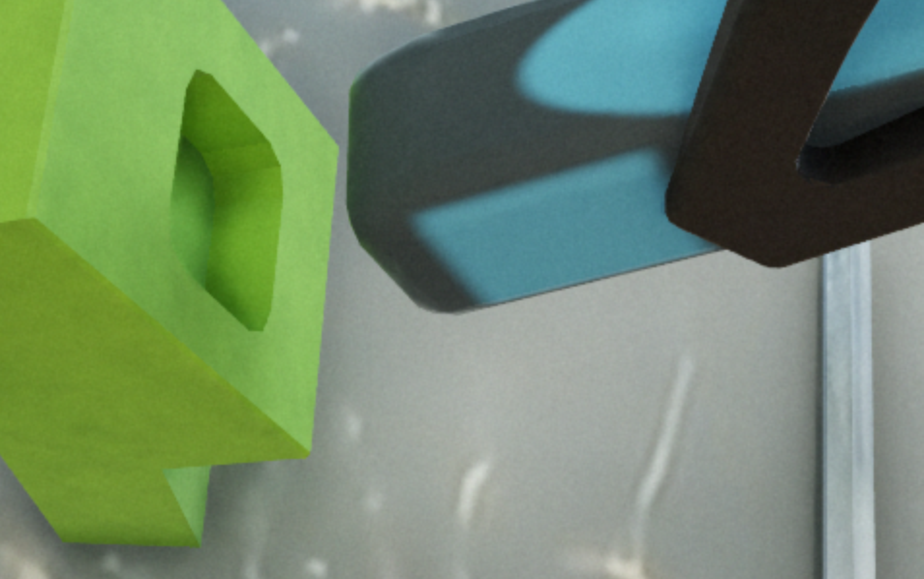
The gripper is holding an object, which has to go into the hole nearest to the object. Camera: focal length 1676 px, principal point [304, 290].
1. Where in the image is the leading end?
[379, 197]

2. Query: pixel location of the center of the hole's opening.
[230, 202]

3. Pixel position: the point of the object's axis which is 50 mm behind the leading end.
[803, 78]

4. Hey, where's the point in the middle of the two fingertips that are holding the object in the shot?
[713, 147]

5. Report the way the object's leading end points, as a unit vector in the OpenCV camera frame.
[-0.87, 0.23, 0.43]

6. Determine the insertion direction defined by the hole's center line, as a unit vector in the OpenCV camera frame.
[-0.90, 0.11, 0.41]

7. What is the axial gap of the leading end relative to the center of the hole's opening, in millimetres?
19 mm

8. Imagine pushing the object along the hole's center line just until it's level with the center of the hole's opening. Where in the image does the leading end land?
[237, 218]

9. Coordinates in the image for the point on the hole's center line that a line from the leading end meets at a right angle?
[372, 181]

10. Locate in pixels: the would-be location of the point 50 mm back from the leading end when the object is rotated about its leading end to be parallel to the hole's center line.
[814, 132]

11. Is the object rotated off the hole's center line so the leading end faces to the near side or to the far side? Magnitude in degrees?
far side, 1 degree

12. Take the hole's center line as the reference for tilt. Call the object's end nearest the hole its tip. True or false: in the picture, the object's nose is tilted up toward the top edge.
False

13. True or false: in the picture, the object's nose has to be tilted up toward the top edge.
True

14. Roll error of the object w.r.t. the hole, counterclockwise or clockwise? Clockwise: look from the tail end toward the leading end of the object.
clockwise

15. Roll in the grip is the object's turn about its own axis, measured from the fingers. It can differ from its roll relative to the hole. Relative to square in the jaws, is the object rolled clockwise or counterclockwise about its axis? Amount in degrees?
counterclockwise, 12 degrees

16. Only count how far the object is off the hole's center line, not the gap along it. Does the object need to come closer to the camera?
Yes.

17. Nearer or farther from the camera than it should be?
farther

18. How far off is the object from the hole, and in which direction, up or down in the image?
2 mm down

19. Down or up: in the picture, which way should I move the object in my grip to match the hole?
up
